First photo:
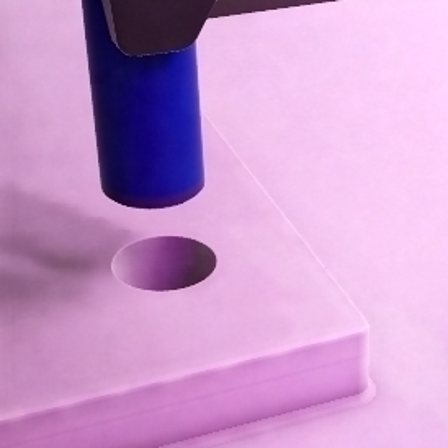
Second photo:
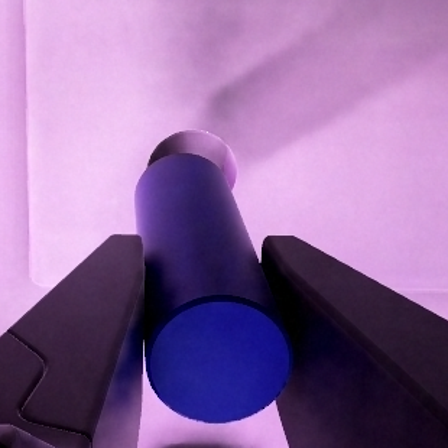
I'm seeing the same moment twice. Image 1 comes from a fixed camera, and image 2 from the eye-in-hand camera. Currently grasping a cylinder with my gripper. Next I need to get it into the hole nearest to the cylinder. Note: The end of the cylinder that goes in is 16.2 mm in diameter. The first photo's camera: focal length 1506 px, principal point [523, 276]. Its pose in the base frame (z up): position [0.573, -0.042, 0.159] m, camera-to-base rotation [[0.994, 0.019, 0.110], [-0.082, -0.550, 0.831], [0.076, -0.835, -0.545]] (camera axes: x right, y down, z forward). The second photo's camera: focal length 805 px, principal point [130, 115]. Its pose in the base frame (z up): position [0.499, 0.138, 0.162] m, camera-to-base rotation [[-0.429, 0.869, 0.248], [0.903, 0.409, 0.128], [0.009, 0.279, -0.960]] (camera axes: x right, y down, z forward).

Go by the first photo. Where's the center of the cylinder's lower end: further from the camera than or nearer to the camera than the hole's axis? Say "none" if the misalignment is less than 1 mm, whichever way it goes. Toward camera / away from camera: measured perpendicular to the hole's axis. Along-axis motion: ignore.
nearer

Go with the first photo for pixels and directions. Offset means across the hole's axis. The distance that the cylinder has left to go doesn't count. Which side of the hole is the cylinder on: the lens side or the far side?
the lens side

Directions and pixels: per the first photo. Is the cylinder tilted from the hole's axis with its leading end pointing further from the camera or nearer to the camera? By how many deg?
0°

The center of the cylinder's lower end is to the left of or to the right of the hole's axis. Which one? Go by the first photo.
left

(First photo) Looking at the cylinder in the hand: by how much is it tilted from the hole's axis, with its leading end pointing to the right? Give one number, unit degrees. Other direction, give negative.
0
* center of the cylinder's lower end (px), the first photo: [153, 185]
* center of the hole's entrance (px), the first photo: [164, 262]
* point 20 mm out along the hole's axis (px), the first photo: [157, 156]
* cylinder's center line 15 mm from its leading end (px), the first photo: [147, 100]
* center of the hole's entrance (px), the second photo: [191, 173]
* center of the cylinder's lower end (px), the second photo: [182, 197]
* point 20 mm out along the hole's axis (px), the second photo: [201, 215]
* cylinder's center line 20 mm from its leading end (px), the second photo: [192, 249]
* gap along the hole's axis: 16.9 mm
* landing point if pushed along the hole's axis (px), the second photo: [175, 163]
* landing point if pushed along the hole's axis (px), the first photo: [159, 273]

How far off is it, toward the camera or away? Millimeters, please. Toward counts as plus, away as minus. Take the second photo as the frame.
+2.5 mm

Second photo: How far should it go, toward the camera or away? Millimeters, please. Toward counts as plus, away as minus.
-2.5 mm
